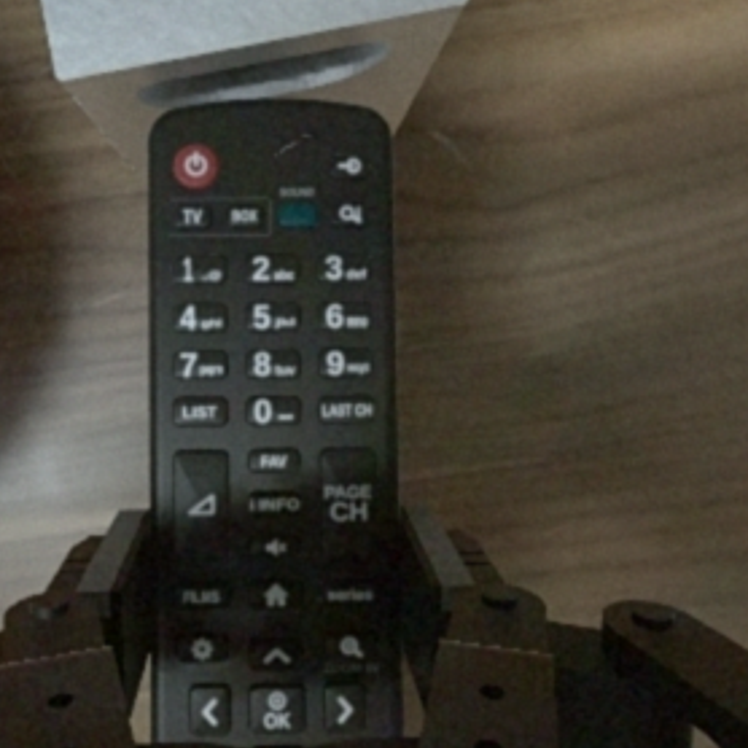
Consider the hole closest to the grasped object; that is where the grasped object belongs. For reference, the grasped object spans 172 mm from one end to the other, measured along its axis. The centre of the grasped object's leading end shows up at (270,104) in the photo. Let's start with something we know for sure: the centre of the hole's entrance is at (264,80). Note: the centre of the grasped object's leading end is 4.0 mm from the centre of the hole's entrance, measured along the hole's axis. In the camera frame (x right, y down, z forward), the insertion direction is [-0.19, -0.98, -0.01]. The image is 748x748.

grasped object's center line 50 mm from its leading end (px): (273,371)
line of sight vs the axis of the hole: 72 degrees
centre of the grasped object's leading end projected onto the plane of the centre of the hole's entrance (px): (266,83)
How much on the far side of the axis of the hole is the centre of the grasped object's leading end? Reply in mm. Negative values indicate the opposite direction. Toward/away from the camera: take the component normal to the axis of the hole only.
2.2
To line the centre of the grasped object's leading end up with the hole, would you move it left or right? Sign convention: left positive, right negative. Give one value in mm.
0.3
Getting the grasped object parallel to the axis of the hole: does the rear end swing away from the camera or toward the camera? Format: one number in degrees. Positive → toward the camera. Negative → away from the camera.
-1
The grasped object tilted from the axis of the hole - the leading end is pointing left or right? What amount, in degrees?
right, 10 degrees
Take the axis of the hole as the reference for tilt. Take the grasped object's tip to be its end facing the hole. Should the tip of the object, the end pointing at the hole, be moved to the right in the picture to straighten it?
No
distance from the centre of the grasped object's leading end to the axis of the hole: 2.2 mm
